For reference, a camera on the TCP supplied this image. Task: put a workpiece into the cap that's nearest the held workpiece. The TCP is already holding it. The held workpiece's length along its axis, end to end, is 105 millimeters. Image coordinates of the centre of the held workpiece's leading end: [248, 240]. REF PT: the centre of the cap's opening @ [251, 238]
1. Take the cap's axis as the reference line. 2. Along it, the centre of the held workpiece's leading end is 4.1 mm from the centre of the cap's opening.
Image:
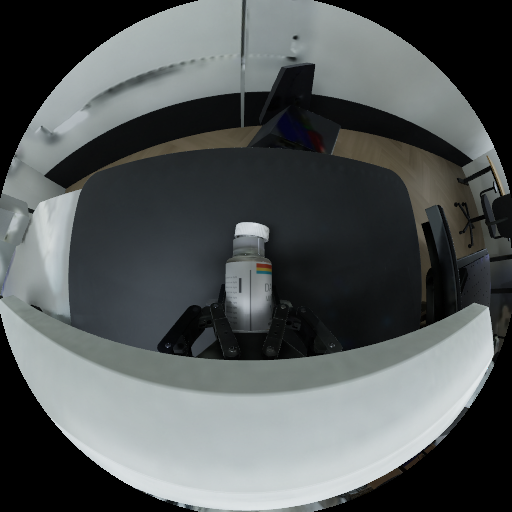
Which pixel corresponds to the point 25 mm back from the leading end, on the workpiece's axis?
[248, 262]

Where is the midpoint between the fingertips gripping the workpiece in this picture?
[248, 290]

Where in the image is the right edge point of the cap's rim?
[266, 240]

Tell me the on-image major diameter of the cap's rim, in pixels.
30

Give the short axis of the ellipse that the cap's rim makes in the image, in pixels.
6

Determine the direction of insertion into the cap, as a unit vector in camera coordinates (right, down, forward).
[0.12, -0.98, 0.12]

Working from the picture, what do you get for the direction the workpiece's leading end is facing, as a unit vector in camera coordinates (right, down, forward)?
[0.00, -0.99, 0.17]

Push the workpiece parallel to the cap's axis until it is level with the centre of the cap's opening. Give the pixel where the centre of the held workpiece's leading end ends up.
[249, 237]

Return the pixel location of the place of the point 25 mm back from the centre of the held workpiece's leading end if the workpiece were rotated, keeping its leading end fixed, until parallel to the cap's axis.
[245, 262]

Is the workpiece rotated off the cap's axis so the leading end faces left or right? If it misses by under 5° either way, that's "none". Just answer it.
Left

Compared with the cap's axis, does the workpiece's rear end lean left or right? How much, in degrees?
7.1° right

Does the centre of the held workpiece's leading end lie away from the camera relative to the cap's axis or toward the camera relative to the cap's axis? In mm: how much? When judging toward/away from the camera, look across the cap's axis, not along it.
Unclear from this view: somewhere between 20 mm toward and 3 mm away. A closer look or another angle would help.
